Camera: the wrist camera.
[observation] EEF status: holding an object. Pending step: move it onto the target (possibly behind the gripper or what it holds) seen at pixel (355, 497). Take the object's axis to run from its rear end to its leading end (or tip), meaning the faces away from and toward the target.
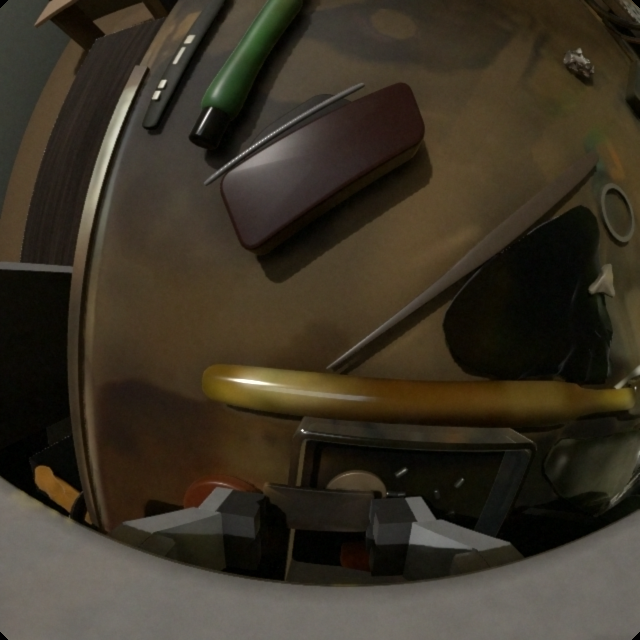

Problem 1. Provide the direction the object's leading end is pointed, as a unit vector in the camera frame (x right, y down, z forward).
[0.03, -0.07, 1.00]
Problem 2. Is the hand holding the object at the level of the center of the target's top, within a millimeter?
no
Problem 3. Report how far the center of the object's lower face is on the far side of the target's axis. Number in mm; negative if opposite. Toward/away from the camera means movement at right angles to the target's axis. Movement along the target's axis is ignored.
-3.8
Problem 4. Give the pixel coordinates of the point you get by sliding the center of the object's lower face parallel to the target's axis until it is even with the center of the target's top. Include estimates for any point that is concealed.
[320, 488]
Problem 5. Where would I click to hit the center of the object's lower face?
[318, 507]
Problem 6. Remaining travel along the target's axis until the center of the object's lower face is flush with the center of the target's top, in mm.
9.6 mm
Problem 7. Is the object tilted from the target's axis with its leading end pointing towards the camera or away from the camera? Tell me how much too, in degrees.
away, 1°
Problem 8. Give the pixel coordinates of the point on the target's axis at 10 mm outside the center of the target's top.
[357, 517]
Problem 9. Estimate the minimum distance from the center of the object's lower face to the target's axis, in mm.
11.9 mm
